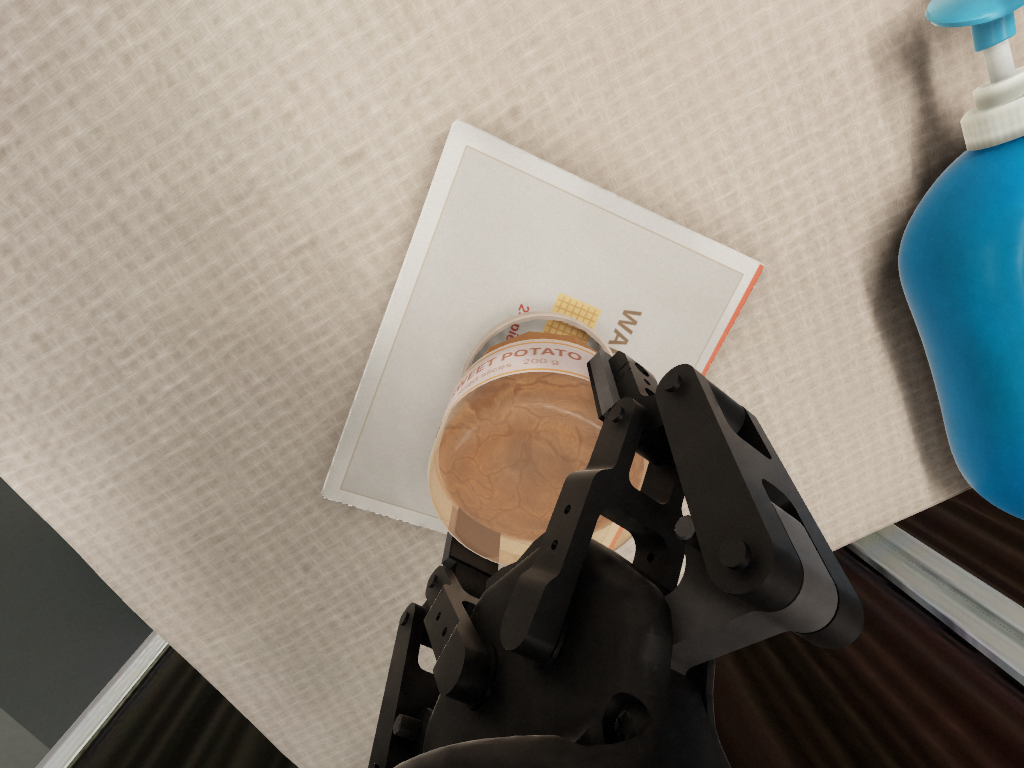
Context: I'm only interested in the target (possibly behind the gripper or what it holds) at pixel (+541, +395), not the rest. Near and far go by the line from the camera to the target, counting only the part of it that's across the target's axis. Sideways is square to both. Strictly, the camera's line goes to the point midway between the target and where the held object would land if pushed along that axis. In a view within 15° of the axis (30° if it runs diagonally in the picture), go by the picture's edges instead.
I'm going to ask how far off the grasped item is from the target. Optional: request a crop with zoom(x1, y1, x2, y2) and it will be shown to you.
zoom(400, 250, 680, 530)
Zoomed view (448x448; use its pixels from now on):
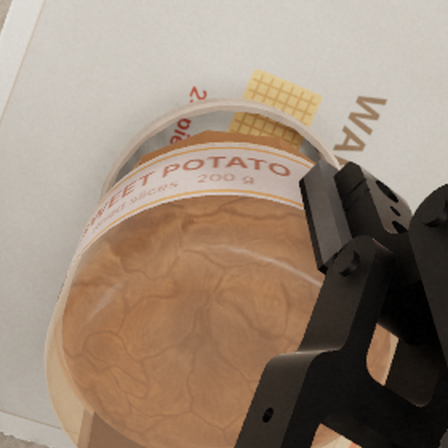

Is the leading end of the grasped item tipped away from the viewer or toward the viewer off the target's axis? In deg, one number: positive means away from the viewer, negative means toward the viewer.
-10

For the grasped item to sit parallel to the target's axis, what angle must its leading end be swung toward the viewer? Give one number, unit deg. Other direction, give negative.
-10

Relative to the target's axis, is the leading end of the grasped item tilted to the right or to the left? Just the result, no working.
right
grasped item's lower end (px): (227, 248)
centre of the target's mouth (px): (225, 233)
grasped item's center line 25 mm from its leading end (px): (225, 298)
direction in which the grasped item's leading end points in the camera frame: [0.09, -0.50, 0.86]
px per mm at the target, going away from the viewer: 3.0
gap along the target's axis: 14.0 mm
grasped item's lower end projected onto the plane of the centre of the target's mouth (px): (222, 233)
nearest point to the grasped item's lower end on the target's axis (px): (231, 247)
